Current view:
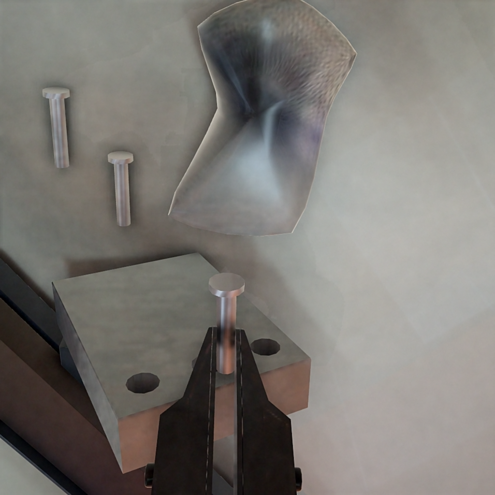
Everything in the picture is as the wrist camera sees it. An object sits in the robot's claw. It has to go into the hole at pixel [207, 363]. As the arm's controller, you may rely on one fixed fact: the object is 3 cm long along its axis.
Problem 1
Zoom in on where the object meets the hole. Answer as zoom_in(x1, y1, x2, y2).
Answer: zoom_in(150, 270, 320, 440)
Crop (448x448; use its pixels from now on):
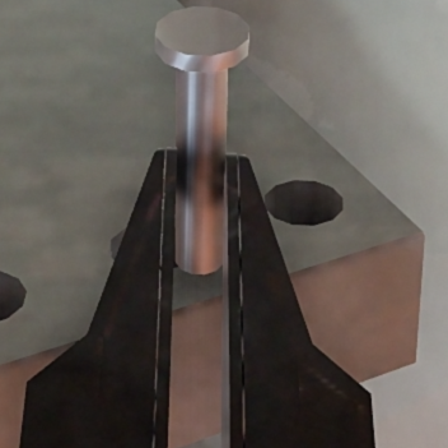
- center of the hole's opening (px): (150, 247)
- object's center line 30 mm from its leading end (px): (202, 30)
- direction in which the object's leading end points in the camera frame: [-0.03, 0.88, 0.47]
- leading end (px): (199, 258)
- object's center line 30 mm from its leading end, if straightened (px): (199, 21)
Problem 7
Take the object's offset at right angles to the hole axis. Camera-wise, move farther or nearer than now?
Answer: Farther
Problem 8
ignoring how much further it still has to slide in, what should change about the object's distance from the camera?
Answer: make it farther
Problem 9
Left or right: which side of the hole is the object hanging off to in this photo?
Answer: right
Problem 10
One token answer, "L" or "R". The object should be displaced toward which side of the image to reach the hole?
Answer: L
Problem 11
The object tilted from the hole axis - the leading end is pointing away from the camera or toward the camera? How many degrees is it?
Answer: away, 4 deg
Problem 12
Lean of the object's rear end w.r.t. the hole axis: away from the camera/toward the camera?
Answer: toward
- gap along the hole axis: 2.4 mm
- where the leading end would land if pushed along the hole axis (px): (199, 276)
